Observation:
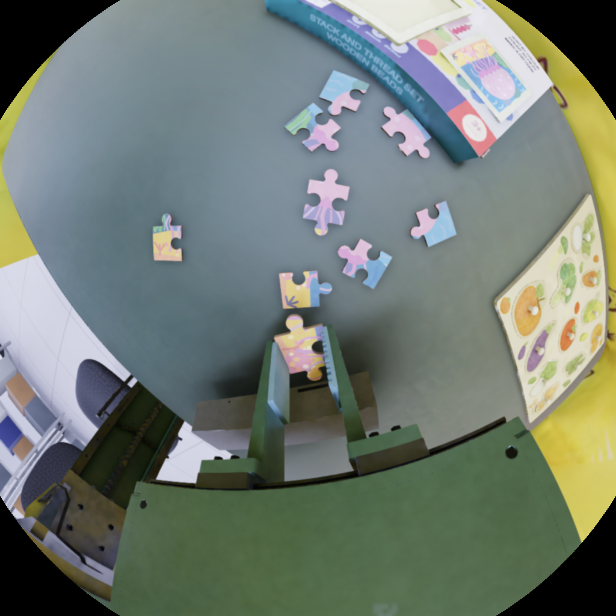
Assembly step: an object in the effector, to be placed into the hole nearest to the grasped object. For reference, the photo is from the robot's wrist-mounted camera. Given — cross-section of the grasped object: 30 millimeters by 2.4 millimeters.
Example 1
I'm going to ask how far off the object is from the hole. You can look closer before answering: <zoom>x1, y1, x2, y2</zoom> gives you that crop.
<zoom>250, 300, 390, 440</zoom>
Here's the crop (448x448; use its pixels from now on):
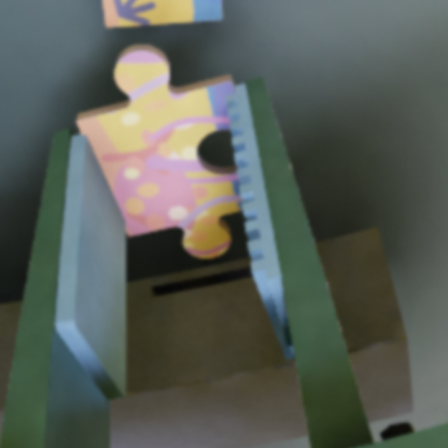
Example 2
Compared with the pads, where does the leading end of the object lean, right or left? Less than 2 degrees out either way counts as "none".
none
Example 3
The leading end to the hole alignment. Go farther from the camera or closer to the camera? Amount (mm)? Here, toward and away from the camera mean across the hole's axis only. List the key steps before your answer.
Leading end at (213, 254), hole at (212, 279)
Gap along the axis ≈ 23.4 mm
Pushed straight in, it lands at (237, 306)
Its miss has a component of 34.4 px closer to the camera
Scale that way ≈ 3.5 px/mm
Offset = 34.4 / 3.5 = 9.8 mm
Answer: Farther, 9.8 mm
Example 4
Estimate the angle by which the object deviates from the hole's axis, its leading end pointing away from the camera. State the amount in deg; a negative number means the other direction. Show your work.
If it were straight, the object would be seen about 36° from end-on
It's seen about 49° from end-on
Its tail end leans 49 - 36 = 13° farther from the camera, so its leading end points closer to the camera
Answer: -13
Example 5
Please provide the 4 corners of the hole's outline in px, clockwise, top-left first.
(151, 286), (273, 261), (275, 271), (151, 297)
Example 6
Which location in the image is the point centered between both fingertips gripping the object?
(175, 154)
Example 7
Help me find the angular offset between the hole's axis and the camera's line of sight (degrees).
34 degrees
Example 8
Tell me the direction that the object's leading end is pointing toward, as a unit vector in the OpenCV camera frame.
[0.29, 0.86, 0.43]
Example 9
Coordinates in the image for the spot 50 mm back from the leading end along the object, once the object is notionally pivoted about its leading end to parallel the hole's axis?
(140, 92)
